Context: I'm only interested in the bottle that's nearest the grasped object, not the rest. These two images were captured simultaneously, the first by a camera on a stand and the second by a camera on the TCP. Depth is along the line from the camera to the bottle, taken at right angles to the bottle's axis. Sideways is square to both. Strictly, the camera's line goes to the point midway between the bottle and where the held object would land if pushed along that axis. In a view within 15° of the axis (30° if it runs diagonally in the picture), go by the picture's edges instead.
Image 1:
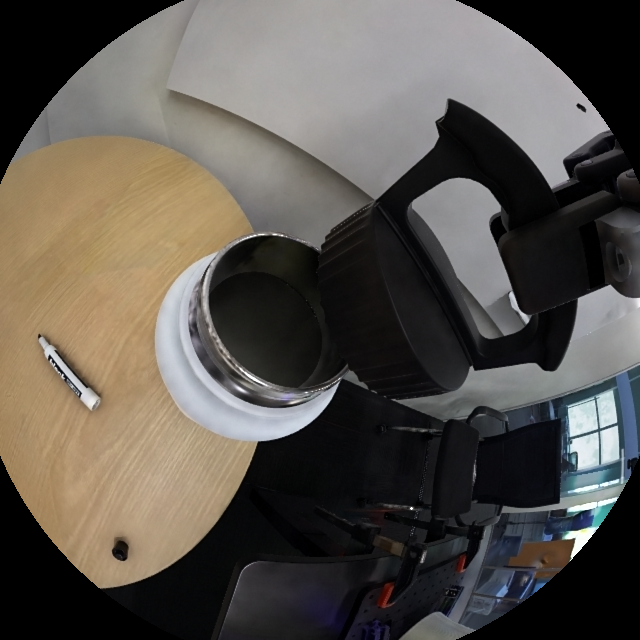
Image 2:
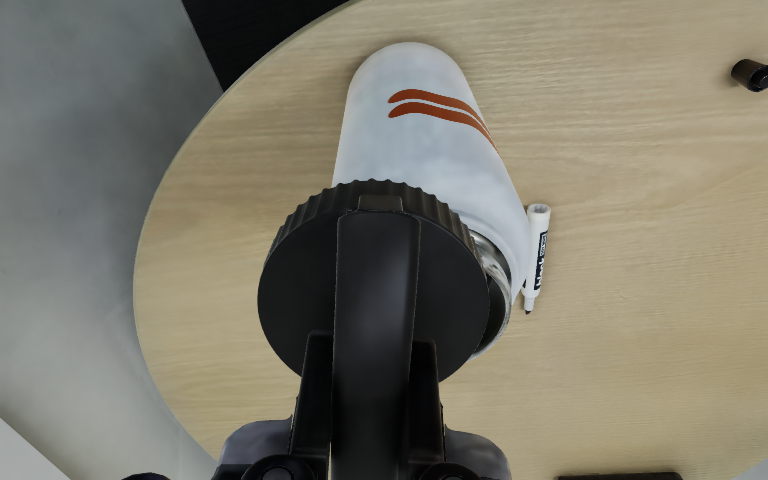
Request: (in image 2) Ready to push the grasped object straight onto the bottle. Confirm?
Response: Not yet. Tilt the grasped object's tail end 7.9° away from the viewer, pivoting on its leading end. Shift the grasped object 19.5 mm to the right and 27.8 mm away from the viewer. Then push it straight on.
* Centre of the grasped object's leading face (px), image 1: (389, 304)
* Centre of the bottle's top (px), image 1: (294, 301)
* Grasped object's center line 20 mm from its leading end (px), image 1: (436, 286)
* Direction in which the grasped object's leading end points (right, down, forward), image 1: [-0.63, 0.27, 0.73]
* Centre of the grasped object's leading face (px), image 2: (374, 277)
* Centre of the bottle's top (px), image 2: (433, 317)
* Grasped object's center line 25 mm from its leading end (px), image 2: (372, 322)
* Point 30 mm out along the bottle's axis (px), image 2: (441, 380)
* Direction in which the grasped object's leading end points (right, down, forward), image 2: [0.01, -0.44, 0.90]
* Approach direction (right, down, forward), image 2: [0.00, -0.56, 0.83]
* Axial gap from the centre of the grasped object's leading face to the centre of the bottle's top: 9.4 mm
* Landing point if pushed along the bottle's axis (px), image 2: (375, 260)
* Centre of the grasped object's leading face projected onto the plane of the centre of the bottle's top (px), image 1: (372, 314)
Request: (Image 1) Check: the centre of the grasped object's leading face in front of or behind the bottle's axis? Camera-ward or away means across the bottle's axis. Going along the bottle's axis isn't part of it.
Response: Behind
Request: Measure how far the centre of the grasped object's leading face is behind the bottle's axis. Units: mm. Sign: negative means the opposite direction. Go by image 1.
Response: 28.2
